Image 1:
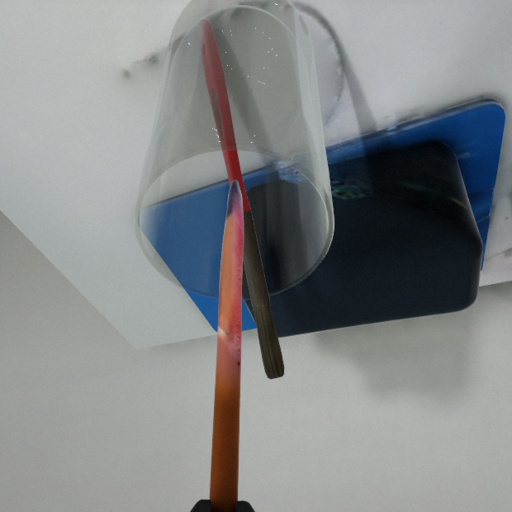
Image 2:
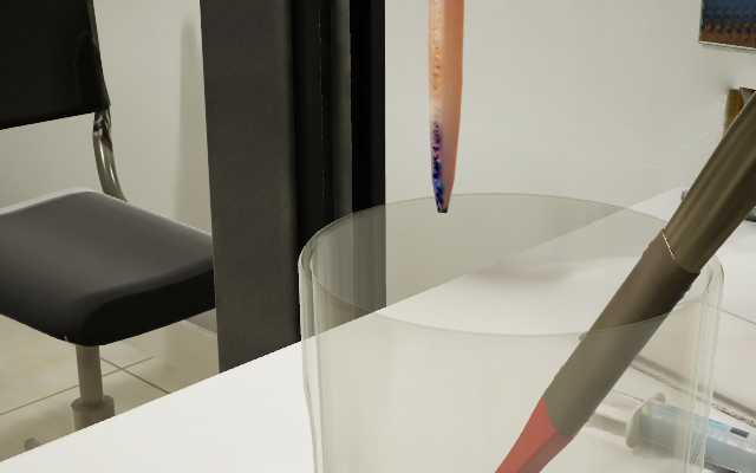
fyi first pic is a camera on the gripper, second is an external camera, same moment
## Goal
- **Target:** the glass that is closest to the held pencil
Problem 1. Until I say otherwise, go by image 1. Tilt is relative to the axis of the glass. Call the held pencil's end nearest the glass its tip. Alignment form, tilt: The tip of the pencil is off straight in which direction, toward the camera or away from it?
The tip is off straight by 1.5° toward the camera.
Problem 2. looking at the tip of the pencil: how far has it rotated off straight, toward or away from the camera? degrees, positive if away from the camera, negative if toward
-1.5°
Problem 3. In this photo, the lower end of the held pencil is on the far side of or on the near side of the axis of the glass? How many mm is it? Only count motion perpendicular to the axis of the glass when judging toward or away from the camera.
27.7 mm to the near side
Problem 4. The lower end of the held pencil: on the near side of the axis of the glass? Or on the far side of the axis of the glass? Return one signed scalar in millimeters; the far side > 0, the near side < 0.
-27.7
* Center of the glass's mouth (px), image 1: (233, 238)
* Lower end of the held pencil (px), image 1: (235, 181)
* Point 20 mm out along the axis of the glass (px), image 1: (232, 275)
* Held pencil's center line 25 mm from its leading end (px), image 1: (233, 232)
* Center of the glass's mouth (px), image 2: (508, 254)
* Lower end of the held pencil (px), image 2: (442, 213)
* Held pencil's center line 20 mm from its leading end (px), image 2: (444, 124)
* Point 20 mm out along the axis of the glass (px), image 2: (510, 156)
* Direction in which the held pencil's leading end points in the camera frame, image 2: [0.00, 0.94, 0.35]
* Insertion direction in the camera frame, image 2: [0.01, 0.94, 0.33]
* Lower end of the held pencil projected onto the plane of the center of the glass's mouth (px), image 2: (442, 215)
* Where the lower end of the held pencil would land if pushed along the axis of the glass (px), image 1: (235, 180)
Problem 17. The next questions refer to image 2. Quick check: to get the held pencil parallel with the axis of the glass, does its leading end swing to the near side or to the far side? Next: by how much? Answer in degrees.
1.4 degrees to the near side
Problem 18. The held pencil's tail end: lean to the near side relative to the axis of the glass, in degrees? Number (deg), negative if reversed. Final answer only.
1.4
